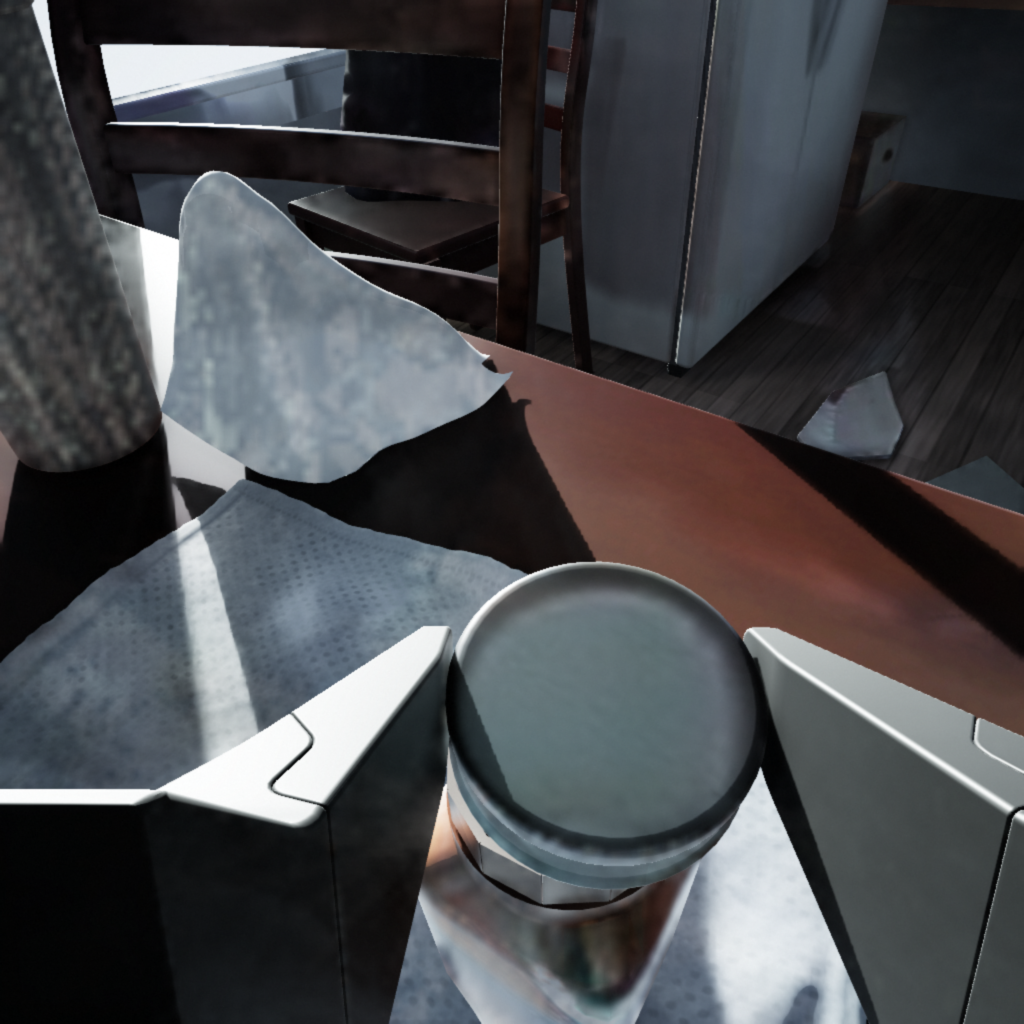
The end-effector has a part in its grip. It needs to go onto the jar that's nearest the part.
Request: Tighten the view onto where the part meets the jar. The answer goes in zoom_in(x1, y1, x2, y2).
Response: zoom_in(400, 420, 1000, 1020)
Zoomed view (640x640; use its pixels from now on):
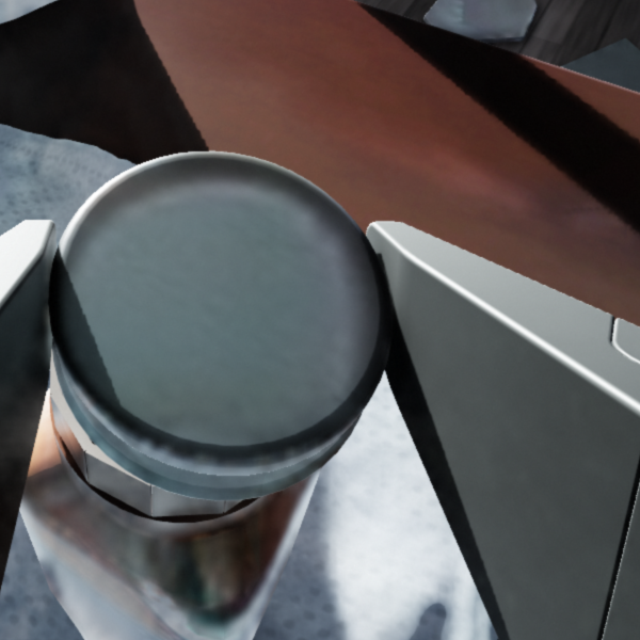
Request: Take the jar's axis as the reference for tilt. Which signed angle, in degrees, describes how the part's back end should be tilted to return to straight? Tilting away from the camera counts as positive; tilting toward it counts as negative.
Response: +8°
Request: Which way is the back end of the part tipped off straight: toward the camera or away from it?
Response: The back end is tipped toward the camera.
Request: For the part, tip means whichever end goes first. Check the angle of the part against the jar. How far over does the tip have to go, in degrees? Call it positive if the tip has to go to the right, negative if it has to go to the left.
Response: +3°
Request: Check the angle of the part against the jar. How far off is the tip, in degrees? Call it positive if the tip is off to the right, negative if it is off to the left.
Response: -3°
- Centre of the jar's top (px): [176, 356]
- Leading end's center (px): [210, 330]
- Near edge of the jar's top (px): [168, 487]
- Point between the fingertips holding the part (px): [194, 259]
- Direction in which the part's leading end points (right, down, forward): [0.00, 0.66, 0.75]
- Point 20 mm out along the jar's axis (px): [179, 266]
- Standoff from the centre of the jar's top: 6.6 mm
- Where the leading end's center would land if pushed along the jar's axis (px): [208, 358]
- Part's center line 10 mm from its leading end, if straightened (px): [213, 284]
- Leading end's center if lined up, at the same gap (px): [177, 329]
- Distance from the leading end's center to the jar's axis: 4.3 mm
